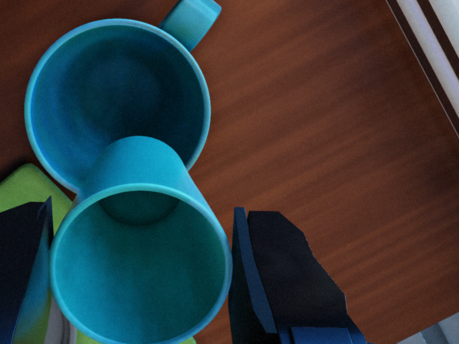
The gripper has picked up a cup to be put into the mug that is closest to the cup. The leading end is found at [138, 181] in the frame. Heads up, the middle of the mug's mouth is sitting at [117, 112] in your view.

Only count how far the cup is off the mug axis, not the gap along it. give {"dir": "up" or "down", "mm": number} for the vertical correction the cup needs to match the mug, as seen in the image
{"dir": "up", "mm": 21}

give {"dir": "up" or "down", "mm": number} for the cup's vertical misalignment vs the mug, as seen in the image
{"dir": "down", "mm": 21}

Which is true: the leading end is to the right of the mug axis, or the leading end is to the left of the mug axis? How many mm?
right, 7 mm

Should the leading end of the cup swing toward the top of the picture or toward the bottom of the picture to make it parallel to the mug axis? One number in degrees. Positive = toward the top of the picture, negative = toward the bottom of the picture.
-7

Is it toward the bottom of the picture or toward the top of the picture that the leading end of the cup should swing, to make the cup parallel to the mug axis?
down
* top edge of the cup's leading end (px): [138, 134]
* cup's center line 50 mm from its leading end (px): [140, 264]
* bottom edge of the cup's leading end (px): [138, 226]
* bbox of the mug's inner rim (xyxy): [29, 24, 204, 198]
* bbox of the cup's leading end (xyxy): [89, 135, 186, 225]
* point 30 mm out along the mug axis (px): [113, 130]
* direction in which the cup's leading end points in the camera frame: [0.00, -0.23, 0.97]

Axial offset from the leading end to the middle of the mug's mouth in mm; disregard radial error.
Unclear when looking along the axis: probably 0 to 12 mm. A look from the side would settle it.
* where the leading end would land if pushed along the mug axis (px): [138, 177]
